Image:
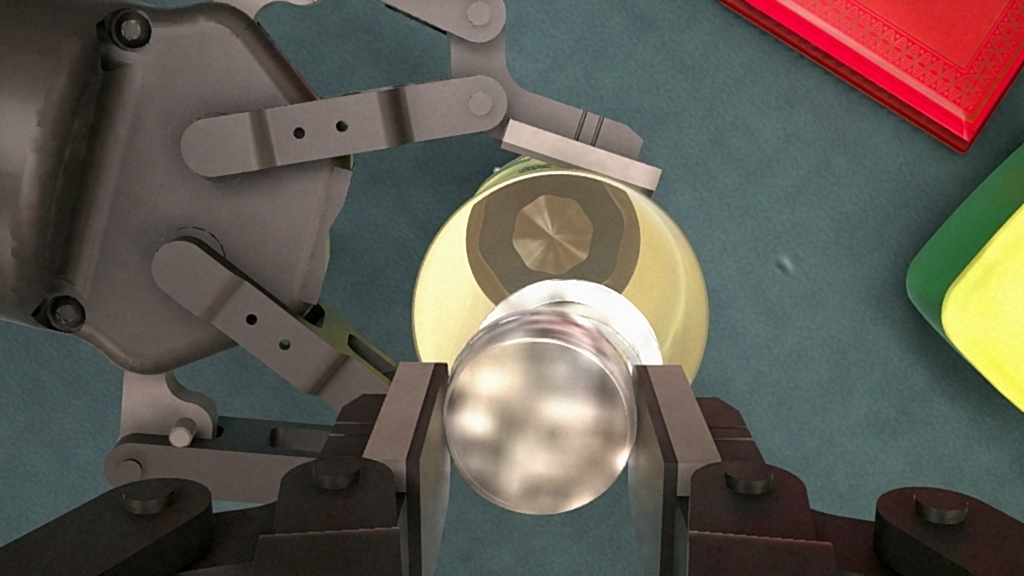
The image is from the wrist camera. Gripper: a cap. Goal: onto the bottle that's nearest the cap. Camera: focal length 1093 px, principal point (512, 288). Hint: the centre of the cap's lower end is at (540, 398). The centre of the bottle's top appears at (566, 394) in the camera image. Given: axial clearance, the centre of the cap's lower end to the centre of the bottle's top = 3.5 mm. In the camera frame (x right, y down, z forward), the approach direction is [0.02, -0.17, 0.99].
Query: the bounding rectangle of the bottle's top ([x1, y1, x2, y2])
[485, 314, 648, 472]

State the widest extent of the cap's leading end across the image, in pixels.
188 px

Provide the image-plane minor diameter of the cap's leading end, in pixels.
178 px

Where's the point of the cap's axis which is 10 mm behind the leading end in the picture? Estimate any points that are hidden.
(539, 420)

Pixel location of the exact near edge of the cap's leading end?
(532, 307)

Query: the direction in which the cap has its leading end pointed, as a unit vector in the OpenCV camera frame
[0.03, -0.21, 0.98]

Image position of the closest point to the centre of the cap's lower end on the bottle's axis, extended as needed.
(567, 400)

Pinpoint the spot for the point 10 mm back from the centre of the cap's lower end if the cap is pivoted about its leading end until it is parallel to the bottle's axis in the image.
(540, 417)

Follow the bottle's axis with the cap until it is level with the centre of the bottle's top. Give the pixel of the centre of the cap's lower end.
(539, 392)

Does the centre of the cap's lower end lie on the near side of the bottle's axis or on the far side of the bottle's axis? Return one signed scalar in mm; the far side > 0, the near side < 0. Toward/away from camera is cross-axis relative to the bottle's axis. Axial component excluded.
-1

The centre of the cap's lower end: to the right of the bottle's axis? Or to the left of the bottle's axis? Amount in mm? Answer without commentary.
Left, 4 mm

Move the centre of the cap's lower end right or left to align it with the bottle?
Right

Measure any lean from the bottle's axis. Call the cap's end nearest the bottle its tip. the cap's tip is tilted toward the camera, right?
yes
